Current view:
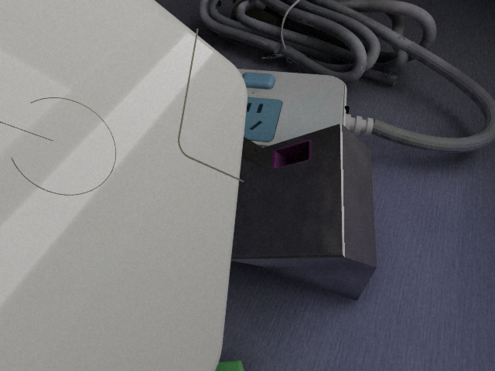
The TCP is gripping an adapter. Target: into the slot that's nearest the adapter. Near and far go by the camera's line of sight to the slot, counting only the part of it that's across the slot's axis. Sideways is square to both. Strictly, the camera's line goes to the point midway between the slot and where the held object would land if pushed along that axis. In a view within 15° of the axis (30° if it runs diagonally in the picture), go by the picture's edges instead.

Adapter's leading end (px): (251, 165)
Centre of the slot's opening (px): (290, 155)
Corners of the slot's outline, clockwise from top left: (274, 151), (309, 140), (308, 159), (273, 168)
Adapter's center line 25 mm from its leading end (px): (187, 132)
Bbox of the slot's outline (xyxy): [273, 140, 309, 168]
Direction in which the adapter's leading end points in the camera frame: [0.66, 0.29, 0.70]
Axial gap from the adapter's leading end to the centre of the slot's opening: 20 mm
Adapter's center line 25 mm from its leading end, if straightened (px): (187, 132)
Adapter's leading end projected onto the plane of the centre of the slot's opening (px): (288, 184)
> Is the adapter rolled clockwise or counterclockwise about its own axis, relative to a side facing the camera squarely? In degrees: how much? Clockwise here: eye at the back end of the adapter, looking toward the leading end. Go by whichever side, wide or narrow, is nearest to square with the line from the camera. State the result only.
Counterclockwise, 30 degrees
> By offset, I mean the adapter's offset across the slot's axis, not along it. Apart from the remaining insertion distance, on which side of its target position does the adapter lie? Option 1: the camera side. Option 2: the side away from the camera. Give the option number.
1
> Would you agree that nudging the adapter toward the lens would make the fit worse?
Yes
